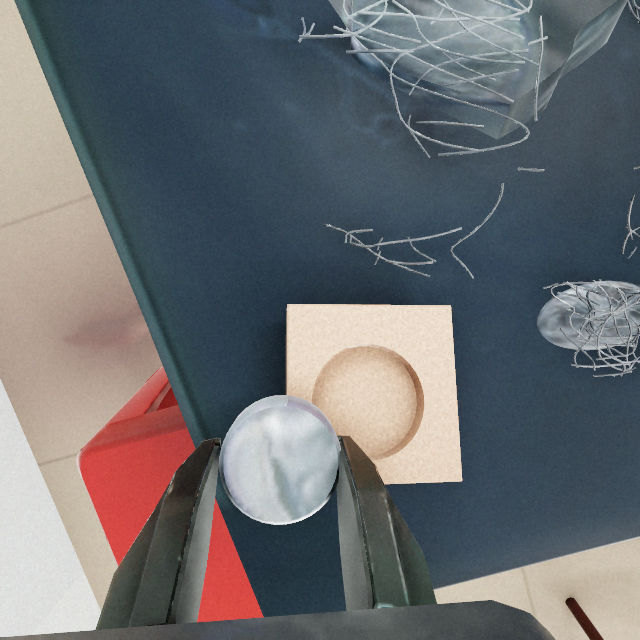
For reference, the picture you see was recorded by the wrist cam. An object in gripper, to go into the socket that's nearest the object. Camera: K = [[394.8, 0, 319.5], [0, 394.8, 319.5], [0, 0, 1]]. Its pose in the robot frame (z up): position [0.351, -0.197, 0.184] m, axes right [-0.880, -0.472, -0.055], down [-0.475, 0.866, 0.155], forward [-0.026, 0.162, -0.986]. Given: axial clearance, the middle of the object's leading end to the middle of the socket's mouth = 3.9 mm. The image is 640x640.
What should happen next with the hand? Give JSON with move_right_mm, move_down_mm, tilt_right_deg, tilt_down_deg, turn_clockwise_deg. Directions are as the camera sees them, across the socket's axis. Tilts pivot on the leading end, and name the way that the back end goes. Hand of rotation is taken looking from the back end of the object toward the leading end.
{"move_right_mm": 30.3, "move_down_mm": -15.6, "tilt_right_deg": 1, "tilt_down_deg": -7, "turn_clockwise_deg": 0}
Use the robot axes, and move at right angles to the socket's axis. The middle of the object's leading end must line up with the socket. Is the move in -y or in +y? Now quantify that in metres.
-y, 0.026 m
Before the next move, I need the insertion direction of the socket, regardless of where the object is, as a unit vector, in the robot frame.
[-0.01, 0.34, -0.94]
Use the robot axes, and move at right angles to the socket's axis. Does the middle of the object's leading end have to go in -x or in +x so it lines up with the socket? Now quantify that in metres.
-x, 0.020 m
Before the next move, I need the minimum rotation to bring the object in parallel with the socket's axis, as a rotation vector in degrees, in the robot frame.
[6, 2, 1]
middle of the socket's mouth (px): (368, 401)
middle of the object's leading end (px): (281, 450)
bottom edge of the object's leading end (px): (281, 507)
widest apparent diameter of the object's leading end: 114 px
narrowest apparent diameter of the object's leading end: 110 px
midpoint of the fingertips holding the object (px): (282, 440)
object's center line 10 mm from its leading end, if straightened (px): (281, 456)
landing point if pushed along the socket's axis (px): (281, 448)
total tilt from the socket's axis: 7 degrees
